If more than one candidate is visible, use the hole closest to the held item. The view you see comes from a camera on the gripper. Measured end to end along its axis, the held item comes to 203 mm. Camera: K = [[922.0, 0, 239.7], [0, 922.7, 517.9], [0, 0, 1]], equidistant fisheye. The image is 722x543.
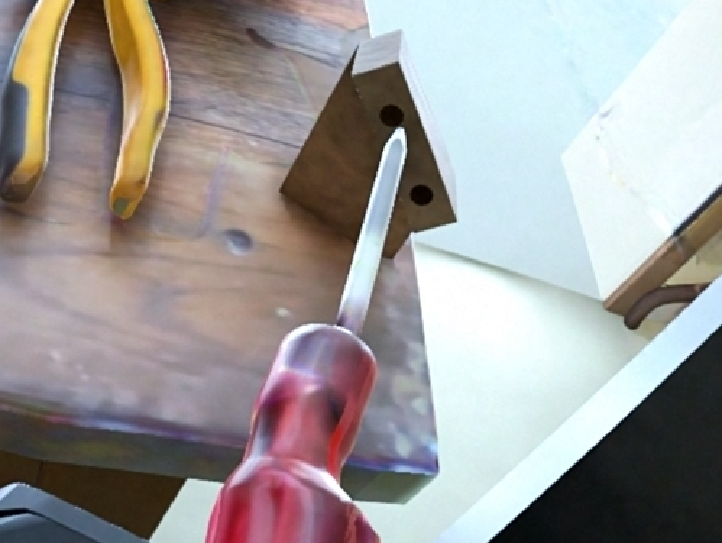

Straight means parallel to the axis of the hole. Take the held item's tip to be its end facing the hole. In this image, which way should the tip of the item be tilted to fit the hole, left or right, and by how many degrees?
Left, 5.5 degrees
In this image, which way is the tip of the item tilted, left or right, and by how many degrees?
Right, 5.5 degrees
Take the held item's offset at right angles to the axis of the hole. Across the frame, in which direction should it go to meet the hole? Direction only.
left
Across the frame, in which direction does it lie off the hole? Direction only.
right
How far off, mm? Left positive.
-3 mm
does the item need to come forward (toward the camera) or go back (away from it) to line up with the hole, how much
forward, 3 mm
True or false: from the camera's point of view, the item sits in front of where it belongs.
False
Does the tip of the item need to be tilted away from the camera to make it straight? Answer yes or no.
yes
